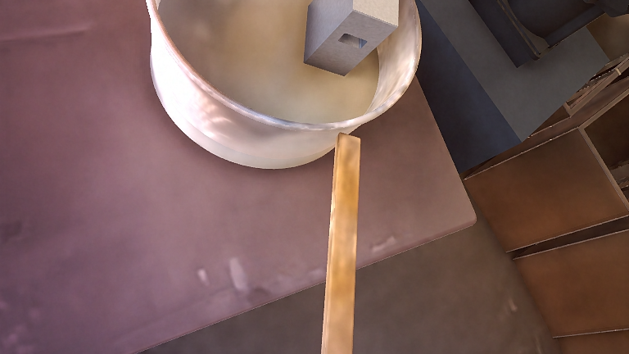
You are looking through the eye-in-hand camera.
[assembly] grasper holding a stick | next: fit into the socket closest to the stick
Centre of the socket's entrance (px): [352, 41]
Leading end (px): [348, 137]
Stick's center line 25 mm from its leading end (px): [345, 185]
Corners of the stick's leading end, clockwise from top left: [339, 131], [361, 137], [356, 144], [335, 137]
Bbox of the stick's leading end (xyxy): [335, 131, 361, 144]
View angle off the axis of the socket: 55 degrees
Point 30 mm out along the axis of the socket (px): [350, 97]
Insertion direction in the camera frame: [0.06, -0.92, 0.39]
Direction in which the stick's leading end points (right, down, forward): [0.07, -0.81, 0.59]
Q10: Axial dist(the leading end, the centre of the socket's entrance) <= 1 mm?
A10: No
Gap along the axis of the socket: 50.6 mm
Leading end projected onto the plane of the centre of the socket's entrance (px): [353, 39]
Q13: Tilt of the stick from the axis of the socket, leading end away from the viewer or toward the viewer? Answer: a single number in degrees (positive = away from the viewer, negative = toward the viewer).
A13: 13
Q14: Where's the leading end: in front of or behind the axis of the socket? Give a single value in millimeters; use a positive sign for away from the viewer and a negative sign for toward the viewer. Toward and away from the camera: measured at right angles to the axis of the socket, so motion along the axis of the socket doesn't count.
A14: -1.6
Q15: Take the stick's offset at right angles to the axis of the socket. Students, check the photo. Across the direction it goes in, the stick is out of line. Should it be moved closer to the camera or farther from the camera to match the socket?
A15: Farther
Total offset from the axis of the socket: 1.6 mm
